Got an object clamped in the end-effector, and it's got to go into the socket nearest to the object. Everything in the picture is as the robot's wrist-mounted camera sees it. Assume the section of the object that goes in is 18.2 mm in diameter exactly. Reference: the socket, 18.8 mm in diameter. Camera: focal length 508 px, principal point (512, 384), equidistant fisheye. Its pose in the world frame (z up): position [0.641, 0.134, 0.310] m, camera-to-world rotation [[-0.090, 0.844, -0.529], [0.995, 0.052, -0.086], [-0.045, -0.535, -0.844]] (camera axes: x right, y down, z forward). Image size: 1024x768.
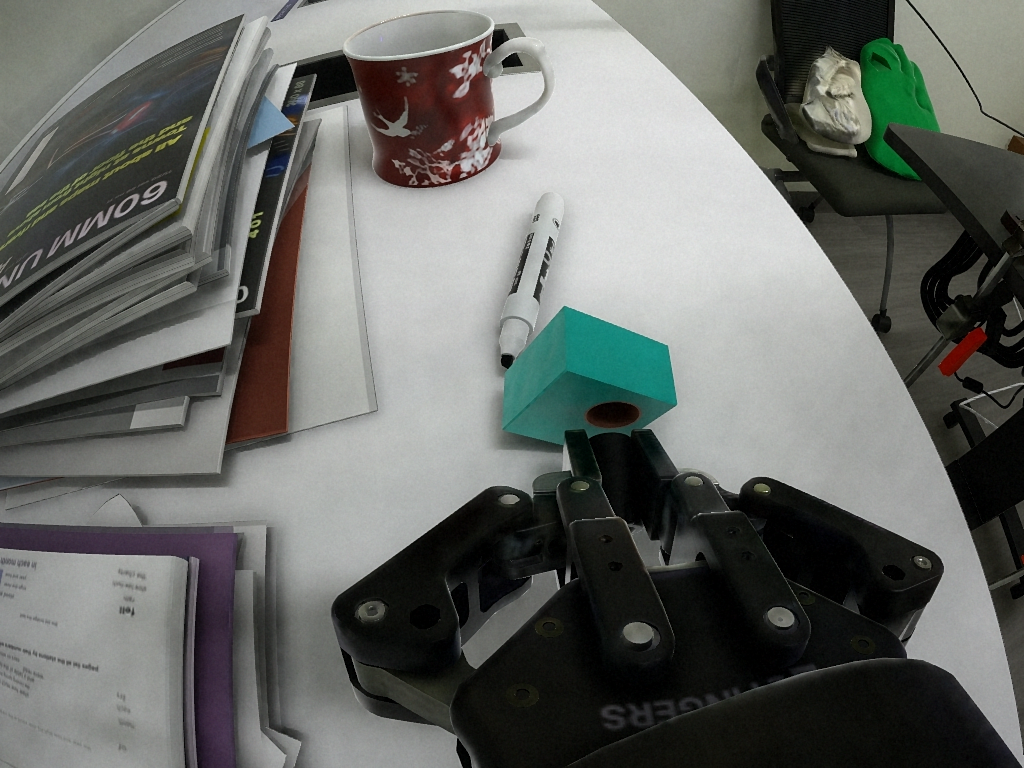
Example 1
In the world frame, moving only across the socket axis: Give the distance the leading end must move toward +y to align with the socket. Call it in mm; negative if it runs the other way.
1.5

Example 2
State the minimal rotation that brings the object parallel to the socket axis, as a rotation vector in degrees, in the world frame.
[0, -2, -2]

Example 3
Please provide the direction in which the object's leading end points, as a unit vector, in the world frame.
[-0.99, -0.10, 0.03]

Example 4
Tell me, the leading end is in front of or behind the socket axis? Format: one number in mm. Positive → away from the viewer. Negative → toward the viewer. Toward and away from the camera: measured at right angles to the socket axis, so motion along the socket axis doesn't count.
4.4

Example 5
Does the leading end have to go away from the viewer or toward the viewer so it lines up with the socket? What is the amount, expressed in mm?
4.4 mm toward

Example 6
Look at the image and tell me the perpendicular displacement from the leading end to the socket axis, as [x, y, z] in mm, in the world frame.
[-0.1, 1.5, 4.7]

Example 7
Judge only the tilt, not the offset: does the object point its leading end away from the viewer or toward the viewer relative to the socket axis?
toward

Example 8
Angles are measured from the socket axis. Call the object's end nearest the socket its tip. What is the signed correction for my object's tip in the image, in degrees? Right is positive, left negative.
2.2°
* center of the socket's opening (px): (612, 415)
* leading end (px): (608, 441)
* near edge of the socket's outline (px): (612, 402)
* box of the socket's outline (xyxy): [586, 402, 639, 427]
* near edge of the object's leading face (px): (607, 431)
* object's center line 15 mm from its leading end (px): (612, 482)
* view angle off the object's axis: 66.5°
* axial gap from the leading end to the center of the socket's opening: 7.8 mm
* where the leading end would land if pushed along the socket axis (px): (606, 421)
